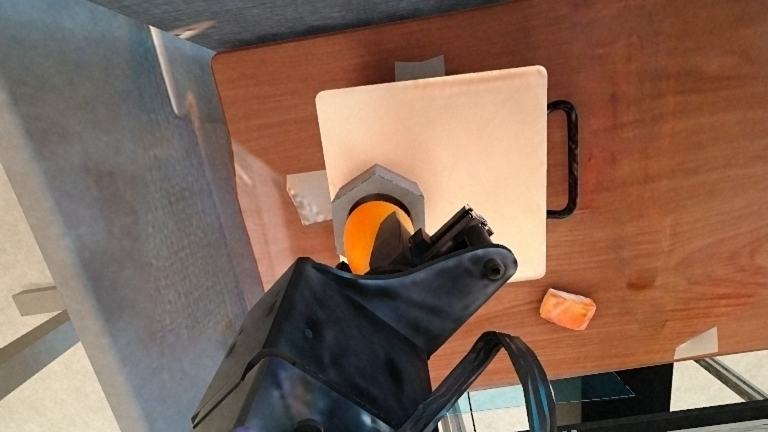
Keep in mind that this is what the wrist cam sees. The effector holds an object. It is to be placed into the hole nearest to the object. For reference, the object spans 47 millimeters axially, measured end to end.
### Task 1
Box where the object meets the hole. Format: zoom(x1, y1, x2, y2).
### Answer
zoom(330, 160, 450, 280)
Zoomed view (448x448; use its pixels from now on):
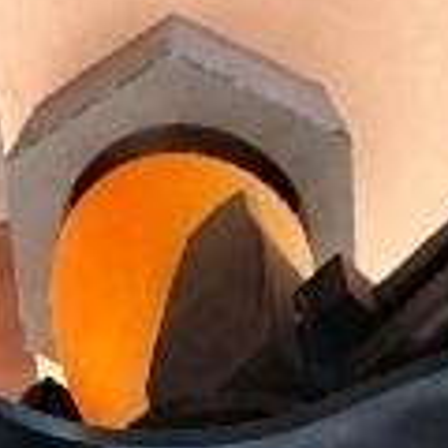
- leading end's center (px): (183, 270)
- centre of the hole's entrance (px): (184, 246)
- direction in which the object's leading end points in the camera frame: [0.01, -0.36, 0.93]
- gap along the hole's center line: 7 mm
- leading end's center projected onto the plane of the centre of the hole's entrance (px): (183, 256)
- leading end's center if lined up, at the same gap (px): (184, 260)
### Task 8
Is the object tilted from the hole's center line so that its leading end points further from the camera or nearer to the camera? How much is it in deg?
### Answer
nearer, 6°
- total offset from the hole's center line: 2 mm
